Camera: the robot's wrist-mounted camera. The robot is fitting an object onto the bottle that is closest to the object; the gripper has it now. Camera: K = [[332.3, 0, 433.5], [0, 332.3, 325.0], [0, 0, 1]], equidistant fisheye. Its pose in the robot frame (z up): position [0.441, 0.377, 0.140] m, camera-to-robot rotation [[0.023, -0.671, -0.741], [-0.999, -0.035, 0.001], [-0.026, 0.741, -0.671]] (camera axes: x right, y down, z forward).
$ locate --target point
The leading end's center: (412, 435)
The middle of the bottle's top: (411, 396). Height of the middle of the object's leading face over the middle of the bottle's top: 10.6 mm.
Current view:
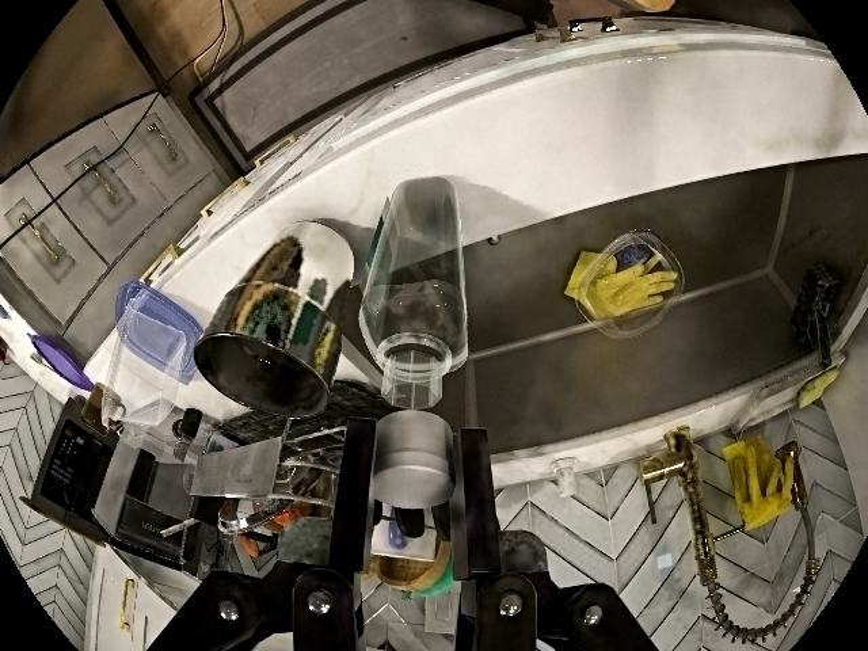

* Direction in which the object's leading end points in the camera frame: [-0.03, -0.55, 0.84]
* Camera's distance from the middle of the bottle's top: 10.0 cm
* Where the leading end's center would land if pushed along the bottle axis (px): (414, 404)

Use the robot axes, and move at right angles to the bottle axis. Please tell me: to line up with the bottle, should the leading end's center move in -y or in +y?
+y

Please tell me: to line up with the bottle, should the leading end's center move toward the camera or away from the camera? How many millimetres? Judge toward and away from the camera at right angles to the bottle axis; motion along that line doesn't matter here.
4.6 mm toward

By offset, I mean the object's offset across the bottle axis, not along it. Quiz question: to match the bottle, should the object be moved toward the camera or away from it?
Toward it

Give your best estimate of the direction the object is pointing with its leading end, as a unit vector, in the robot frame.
[-0.25, 0.05, -0.97]

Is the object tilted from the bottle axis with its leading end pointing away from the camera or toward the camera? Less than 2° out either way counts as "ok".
Away

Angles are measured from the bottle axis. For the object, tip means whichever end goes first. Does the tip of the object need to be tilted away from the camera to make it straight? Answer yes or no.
no

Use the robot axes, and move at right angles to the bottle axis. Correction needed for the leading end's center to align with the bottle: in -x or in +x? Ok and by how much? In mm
4.7 mm +x
